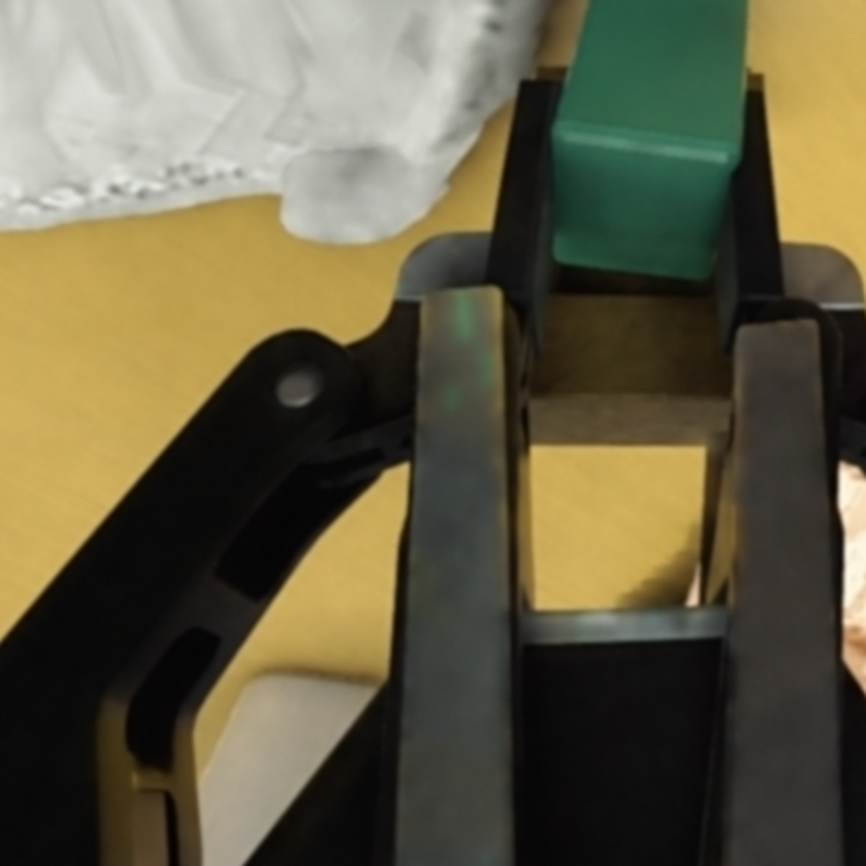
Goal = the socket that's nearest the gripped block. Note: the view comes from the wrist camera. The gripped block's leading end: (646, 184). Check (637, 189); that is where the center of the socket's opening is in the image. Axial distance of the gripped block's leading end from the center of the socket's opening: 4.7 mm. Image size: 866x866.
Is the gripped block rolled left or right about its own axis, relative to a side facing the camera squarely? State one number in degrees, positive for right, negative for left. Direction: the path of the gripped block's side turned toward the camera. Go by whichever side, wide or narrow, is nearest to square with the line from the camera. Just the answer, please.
-2
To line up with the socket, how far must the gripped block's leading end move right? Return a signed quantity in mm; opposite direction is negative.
-1.8
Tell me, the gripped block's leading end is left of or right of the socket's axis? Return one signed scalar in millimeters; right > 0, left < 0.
1.8
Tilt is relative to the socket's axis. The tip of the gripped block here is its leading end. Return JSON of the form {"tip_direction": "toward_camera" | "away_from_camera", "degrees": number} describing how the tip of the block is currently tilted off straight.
{"tip_direction": "toward_camera", "degrees": 4}
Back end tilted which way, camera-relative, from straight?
Away from the camera.
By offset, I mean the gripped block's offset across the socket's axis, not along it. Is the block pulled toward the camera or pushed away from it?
pulled
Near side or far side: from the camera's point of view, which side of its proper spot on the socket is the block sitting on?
Near side
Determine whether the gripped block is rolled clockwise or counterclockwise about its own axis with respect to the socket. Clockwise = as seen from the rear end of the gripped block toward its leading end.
clockwise
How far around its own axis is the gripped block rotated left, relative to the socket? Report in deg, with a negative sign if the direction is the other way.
4
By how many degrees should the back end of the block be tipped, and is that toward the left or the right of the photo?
6°, toward the left.
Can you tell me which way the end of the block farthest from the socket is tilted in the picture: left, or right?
Right
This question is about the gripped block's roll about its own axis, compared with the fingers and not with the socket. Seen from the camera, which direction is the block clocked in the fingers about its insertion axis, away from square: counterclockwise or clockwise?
clockwise
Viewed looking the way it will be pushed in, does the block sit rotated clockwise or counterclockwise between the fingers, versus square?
clockwise
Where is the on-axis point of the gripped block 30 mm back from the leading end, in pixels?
(659, 79)
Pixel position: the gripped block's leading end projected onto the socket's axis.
(636, 176)
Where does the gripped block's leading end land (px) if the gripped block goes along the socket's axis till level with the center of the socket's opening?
(646, 196)
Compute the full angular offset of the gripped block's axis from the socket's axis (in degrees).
7 degrees
